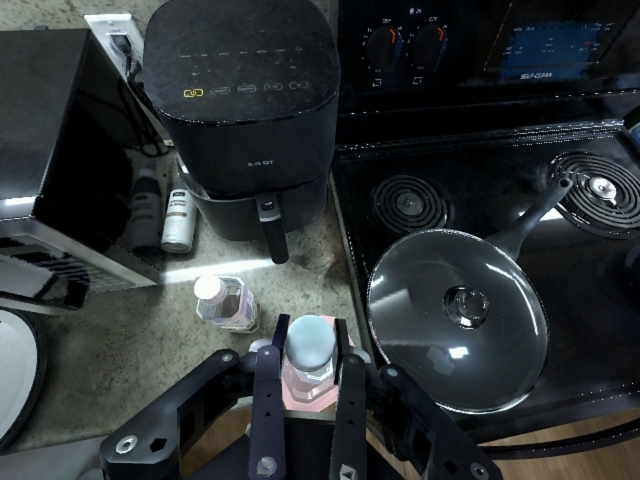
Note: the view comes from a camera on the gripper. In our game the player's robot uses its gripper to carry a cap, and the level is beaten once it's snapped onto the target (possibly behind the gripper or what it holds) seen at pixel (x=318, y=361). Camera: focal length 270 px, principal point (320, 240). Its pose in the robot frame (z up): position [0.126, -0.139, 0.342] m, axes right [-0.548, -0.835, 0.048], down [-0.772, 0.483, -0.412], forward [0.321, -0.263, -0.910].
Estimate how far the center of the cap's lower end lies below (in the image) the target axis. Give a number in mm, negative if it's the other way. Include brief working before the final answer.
Leading end at (309, 345), target at (318, 361)
Gap along the axis ≈ 33.5 mm
Pushed straight on, it lands at (308, 348)
Its miss has a component of 12.9 px up in the image
Scale that way ≈ 1.41 px/mm
Offset = 12.9 / 1.41 = 9.1 mm
Final answer: -9.1
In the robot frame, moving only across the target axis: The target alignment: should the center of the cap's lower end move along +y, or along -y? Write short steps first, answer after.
Move right ≈ 7.4 mm, along [-0.55, -0.84, 0.00]
Move down in the image ≈ 9.1 mm, along [-0.84, 0.55, 0.00]
y: 7.4 × -0.84 + 9.1 × 0.55 = -1.2 mm
Final answer: -y
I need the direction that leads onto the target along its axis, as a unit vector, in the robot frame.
[0.00, 0.00, -1.00]
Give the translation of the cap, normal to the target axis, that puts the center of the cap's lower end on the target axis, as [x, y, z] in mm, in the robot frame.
[-11.7, -1.2, 0.0]
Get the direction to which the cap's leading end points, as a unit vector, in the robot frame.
[-0.05, 0.06, -1.00]
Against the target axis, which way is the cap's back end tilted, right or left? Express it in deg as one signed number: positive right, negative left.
1
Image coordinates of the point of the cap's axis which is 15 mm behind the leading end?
(310, 342)
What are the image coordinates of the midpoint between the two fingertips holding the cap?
(311, 327)
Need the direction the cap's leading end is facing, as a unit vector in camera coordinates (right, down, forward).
[-0.07, 0.48, 0.88]
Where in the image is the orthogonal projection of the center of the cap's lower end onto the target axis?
(320, 361)
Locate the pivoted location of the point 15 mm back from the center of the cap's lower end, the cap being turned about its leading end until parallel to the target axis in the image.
(309, 344)
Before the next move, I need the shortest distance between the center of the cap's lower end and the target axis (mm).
11.8
